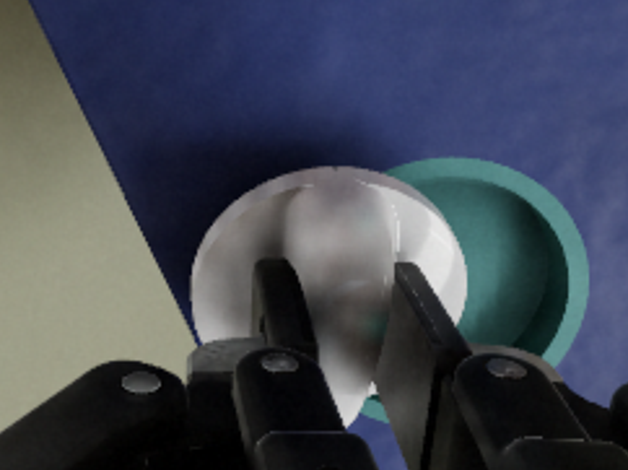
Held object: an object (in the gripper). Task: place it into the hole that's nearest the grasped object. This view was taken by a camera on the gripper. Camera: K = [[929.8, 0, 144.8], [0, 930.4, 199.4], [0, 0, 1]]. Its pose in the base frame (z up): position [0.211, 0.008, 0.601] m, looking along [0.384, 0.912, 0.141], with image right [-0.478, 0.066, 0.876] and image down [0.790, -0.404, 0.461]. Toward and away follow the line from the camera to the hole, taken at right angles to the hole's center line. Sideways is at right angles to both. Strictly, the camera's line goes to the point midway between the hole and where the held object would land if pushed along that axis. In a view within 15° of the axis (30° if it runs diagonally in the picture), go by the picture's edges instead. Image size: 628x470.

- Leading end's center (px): (323, 284)
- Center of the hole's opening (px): (437, 299)
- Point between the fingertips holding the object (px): (328, 312)
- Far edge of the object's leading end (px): (374, 374)
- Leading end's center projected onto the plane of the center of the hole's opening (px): (316, 264)
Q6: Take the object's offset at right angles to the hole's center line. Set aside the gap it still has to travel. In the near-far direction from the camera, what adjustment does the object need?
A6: Move it farther from the camera.
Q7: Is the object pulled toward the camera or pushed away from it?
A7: pulled
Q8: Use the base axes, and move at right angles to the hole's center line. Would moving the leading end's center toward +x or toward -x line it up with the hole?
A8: -x
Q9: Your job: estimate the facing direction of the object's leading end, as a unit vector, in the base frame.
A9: [-0.07, 0.99, -0.10]
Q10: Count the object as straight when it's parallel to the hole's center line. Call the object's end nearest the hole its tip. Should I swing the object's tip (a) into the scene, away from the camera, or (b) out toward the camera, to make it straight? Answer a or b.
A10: a
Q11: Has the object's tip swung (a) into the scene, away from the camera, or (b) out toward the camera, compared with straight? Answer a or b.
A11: b
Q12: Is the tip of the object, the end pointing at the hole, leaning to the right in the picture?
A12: Yes
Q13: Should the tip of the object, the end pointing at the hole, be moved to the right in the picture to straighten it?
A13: No
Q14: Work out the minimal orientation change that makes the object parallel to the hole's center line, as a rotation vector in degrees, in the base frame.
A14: [6, 0, -9]
